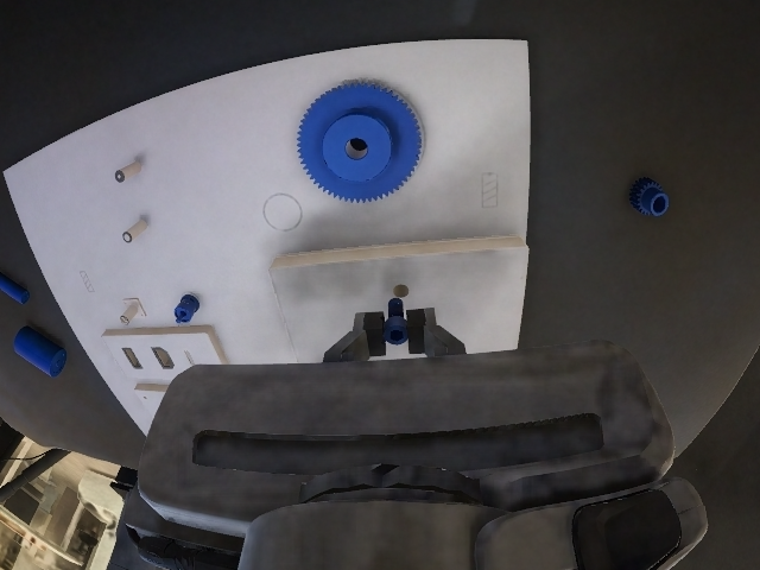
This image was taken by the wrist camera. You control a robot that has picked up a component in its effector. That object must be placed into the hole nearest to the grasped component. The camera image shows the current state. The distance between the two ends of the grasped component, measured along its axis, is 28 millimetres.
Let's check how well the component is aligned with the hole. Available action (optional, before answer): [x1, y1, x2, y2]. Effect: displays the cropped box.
[330, 240, 450, 360]
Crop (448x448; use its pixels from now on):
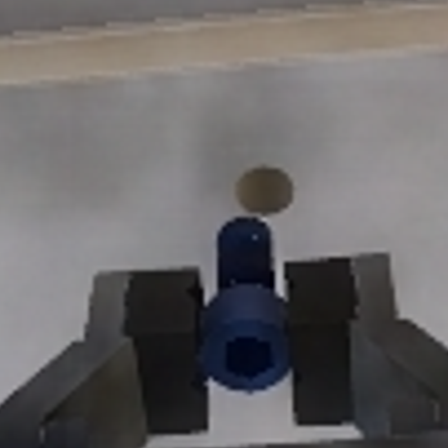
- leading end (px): [244, 236]
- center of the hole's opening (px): [264, 191]
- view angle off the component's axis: 35°
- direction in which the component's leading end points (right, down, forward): [0.04, -0.54, 0.84]
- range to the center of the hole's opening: 21.6 cm
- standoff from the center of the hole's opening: 9.7 mm
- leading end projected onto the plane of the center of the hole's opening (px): [244, 200]

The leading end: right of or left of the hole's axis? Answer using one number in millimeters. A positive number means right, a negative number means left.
-3.2

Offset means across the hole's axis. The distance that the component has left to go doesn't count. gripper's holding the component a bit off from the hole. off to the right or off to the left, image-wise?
to the left

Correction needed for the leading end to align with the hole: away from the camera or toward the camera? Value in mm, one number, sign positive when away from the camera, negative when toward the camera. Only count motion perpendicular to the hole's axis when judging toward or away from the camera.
-1.5
